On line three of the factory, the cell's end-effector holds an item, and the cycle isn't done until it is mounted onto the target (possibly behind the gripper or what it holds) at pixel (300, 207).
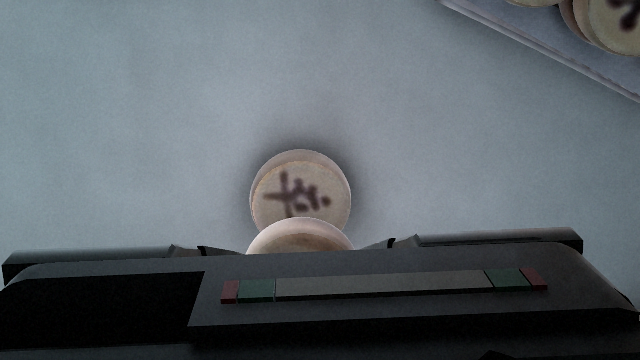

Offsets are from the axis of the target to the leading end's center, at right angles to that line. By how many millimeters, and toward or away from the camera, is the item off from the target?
3.9 mm away from the camera.
